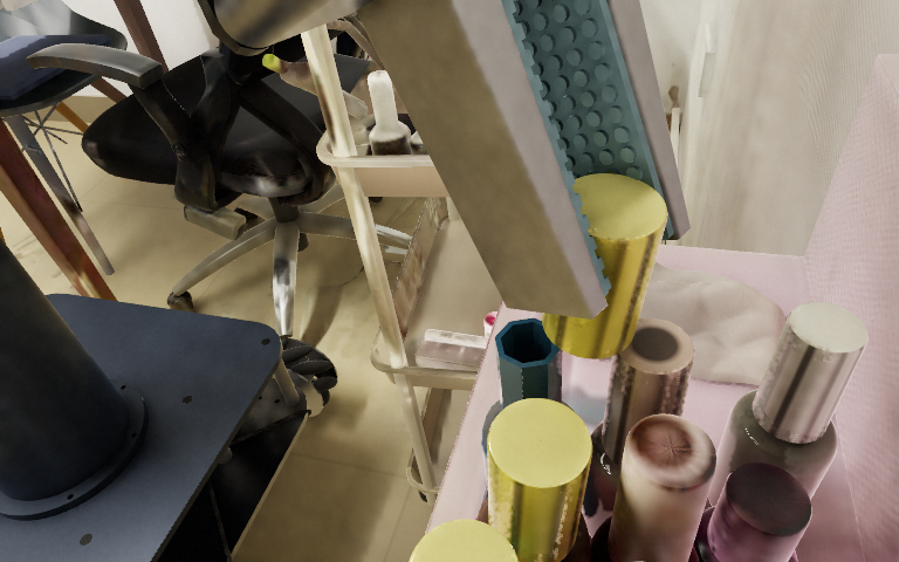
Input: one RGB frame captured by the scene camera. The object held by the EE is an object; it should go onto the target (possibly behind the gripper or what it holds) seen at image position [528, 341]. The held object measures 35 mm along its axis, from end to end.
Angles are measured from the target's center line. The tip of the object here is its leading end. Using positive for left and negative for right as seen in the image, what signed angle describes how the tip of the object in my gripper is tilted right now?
5°

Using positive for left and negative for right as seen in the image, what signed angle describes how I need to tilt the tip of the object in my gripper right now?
-5°

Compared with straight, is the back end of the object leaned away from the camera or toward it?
Toward the camera

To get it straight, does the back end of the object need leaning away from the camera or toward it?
Away from the camera

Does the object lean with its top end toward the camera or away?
toward

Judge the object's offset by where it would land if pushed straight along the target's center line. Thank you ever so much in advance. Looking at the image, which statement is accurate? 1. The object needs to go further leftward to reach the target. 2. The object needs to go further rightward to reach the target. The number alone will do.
1

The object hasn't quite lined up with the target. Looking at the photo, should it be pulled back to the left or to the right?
It should be pulled back to the left.
